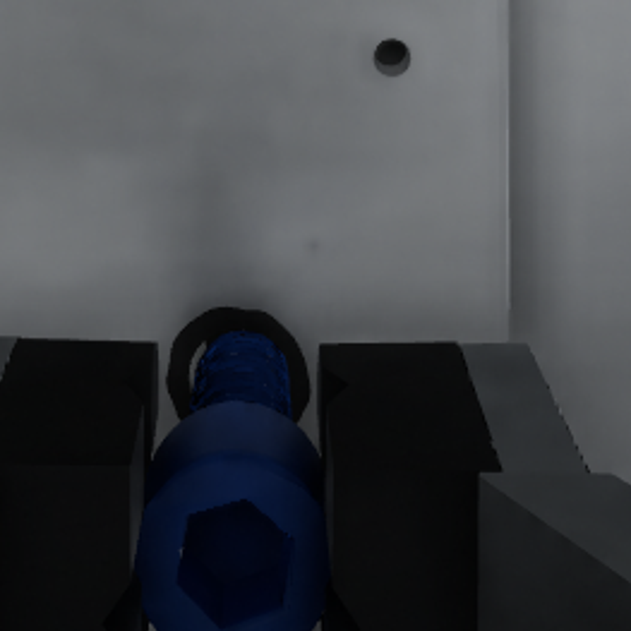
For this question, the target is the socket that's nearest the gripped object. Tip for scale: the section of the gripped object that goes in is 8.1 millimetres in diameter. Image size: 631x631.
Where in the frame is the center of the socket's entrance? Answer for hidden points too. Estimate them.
(237, 378)
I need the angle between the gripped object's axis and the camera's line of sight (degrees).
21.0°
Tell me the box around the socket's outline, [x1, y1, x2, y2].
[189, 328, 286, 429]
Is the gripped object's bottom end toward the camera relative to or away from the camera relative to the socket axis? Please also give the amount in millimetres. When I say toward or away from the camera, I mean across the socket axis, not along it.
toward, 2.4 mm
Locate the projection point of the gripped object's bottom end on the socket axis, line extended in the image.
(232, 404)
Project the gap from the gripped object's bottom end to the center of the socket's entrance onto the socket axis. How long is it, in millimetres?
4.4 mm
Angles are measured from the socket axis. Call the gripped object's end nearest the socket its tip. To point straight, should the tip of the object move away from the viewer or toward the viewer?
toward
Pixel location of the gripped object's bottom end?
(242, 377)
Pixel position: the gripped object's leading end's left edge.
(195, 367)
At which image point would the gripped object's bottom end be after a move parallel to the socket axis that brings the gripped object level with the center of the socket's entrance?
(246, 352)
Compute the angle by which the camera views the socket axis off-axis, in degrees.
26.5°
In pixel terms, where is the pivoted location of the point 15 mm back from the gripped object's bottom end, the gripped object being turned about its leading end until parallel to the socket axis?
(225, 479)
